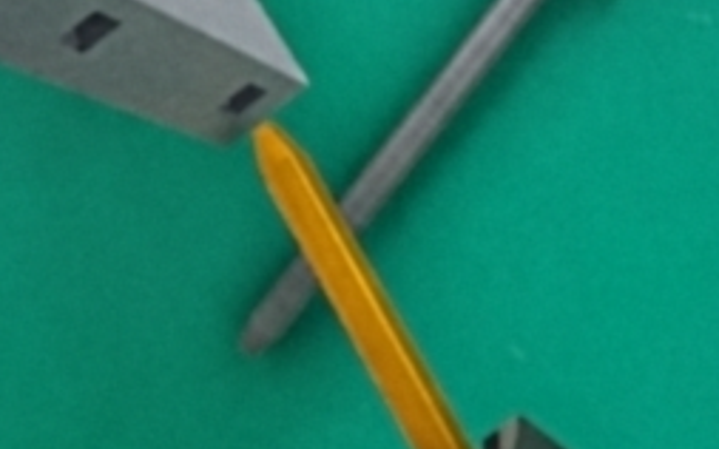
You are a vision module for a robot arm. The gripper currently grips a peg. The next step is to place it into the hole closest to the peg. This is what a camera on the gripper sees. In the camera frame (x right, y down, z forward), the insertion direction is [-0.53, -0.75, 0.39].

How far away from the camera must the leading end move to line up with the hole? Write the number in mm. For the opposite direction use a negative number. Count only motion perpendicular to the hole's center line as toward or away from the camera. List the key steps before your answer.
Leading end at [262, 126], hole at [242, 100]
Gap along the axis ≈ 4.7 mm
Pushed straight in, it lands at [245, 97]
Its miss has a component of 0.3 px closer to the camera
Scale that way ≈ 3.2 px/mm
Offset = 0.3 / 3.2 = 0.1 mm
Answer: 0.1
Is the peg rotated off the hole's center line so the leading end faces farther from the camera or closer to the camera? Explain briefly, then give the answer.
If it were straight, the peg would be seen about 67° from end-on
It's seen about 72° from end-on
Its tail end leans 72 - 67 = 5° farther from the camera, so its leading end points closer to the camera
Answer: closer
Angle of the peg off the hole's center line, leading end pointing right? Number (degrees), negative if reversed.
2
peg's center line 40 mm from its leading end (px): [415, 399]
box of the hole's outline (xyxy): [215, 82, 269, 117]
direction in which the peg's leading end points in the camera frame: [-0.51, -0.80, 0.31]
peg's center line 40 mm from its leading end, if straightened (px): [421, 389]
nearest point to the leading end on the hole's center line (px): [259, 128]
